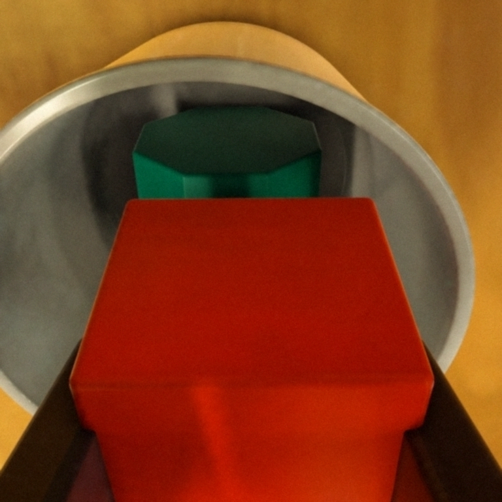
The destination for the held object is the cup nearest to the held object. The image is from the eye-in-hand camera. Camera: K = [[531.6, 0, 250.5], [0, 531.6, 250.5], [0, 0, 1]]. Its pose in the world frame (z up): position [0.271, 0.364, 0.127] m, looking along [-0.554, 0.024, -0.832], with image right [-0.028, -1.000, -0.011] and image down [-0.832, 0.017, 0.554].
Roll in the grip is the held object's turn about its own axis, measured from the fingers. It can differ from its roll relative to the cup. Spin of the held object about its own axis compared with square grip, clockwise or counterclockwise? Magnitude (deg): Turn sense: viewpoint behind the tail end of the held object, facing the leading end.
0°
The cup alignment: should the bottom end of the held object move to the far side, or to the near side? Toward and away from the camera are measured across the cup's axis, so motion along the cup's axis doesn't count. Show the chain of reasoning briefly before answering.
Leading end at [250, 276], cup at [211, 324]
Gap along the axis ≈ 2.6 mm
Pushed straight in, it lands at [250, 266]
Its miss has a component of 60.0 px to the near side
Scale that way ≈ 4.83 px/mm
Offset = 60.0 / 4.83 = 12.4 mm
So: far side
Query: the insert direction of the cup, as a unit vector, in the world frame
[0.00, 0.00, -1.00]
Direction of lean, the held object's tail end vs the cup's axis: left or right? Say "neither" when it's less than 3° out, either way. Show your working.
Leading end at [250, 276]
30 mm back along its center line: [251, 447]
If it were straight, that would be at [247, 446]
The difference has a component of 4.5 px right
At about 9.49 px/mm, that's 4.5 / 9.49 = 0.5 mm
Its tail end leans asin(0.5 / 30) = 1° that way, so its leading end points left
So: neither
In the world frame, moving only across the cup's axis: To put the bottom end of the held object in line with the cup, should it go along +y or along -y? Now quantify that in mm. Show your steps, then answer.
Move right ≈ -5.7 mm, along [-0.10, -0.99, 0.00]
Move to the far side ≈ 12.4 mm, along [-0.99, 0.10, 0.00]
y: -5.7 × -0.99 + 12.4 × 0.1 = 6.9 mm
So: 6.9 mm +y
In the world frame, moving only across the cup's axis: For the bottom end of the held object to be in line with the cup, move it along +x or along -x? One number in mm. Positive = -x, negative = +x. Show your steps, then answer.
Move right ≈ -5.7 mm, along [-0.10, -0.99, 0.00]
Move to the far side ≈ 12.4 mm, along [-0.99, 0.10, 0.00]
x: -5.7 × -0.1 + 12.4 × -0.99 = -11.7 mm
So: 11.7
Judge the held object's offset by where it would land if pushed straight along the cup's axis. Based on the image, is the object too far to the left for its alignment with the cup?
No
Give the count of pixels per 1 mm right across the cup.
5.9
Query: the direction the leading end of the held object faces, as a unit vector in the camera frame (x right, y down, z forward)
[0.00, -0.56, 0.83]
